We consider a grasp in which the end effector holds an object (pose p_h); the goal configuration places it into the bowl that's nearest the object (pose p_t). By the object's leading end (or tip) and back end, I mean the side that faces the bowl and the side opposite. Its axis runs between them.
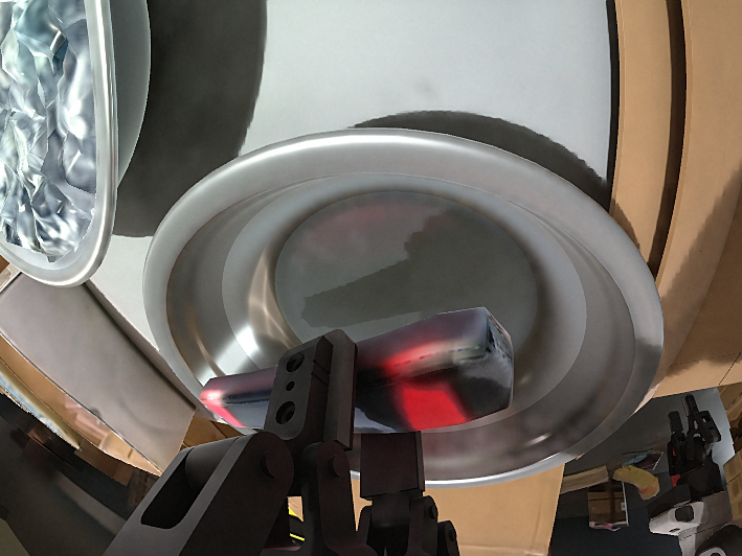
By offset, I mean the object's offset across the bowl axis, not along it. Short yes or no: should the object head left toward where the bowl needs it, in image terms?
No
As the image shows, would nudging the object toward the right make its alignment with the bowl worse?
No
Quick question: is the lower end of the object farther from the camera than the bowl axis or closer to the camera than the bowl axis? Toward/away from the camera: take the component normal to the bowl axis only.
Closer
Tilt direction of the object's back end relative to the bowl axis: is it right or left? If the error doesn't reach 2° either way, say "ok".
ok
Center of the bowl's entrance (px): [385, 414]
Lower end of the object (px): [335, 377]
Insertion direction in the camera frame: [0.19, -0.68, 0.71]
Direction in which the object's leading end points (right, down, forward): [0.22, -0.68, 0.70]
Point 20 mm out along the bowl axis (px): [377, 451]
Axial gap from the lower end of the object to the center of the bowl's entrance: 7.5 mm
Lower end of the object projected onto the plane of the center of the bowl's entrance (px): [340, 362]
